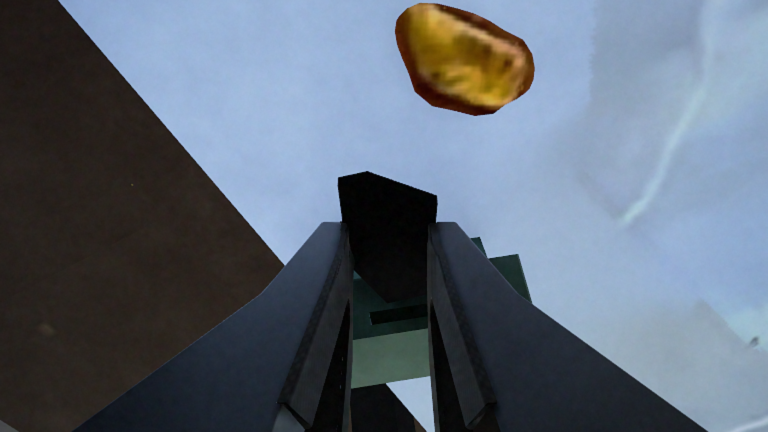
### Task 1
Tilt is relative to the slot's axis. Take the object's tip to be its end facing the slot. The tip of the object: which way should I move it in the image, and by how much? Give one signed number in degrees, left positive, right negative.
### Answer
4°

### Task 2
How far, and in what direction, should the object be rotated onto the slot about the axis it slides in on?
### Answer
7 degrees counterclockwise

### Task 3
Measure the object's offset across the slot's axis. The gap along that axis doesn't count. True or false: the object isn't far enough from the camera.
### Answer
False

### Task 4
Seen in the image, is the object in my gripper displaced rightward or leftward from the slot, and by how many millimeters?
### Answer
Leftward, 2 mm

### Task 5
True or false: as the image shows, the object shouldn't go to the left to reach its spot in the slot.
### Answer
True

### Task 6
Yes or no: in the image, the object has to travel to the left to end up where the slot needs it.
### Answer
No

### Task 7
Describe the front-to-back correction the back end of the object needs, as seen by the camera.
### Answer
Leaning toward the camera

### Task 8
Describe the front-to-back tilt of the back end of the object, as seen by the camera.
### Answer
Leaning away from the camera
